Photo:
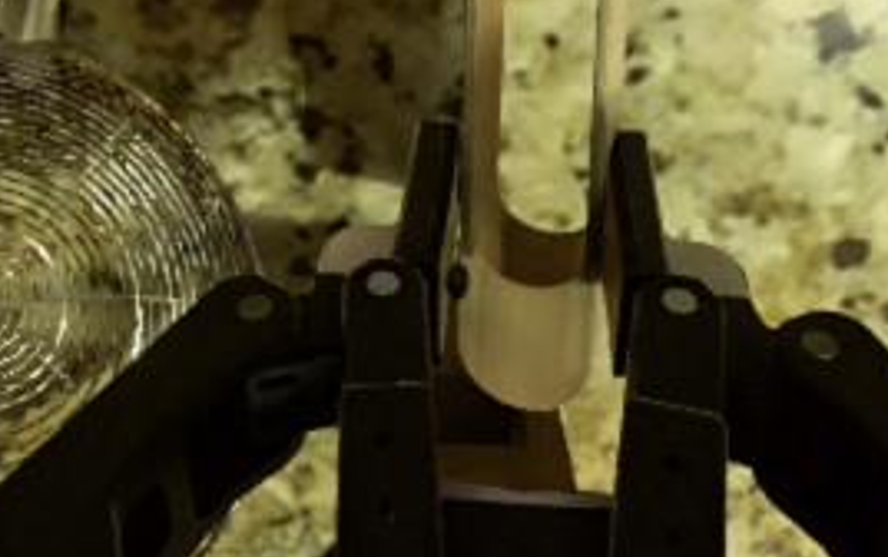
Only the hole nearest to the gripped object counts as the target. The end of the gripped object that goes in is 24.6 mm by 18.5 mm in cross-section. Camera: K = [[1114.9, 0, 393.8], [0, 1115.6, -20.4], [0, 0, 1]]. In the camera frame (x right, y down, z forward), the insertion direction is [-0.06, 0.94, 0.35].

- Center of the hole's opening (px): (459, 408)
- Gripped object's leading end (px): (531, 377)
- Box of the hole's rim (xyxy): [393, 372, 530, 446]
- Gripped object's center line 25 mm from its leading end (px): (536, 263)
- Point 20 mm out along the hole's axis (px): (467, 324)
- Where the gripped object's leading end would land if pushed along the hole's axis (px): (524, 433)
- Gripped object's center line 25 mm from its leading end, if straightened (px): (545, 265)
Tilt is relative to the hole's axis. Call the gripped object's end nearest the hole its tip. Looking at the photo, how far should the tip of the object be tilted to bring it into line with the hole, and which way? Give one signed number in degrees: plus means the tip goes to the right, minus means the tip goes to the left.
-4°
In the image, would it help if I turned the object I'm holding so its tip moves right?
No
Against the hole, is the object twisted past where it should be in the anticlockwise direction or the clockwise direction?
clockwise
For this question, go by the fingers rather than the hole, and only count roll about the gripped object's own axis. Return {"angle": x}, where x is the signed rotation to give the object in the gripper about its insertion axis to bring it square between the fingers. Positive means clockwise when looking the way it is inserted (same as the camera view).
{"angle": -12}
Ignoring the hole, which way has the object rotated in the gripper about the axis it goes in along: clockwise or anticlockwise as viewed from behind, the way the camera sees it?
clockwise
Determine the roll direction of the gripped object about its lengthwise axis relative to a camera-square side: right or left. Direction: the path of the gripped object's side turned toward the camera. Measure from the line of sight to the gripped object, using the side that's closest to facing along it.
Left
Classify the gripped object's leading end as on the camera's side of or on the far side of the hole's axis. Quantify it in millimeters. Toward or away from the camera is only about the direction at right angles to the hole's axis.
4 mm to the camera's side
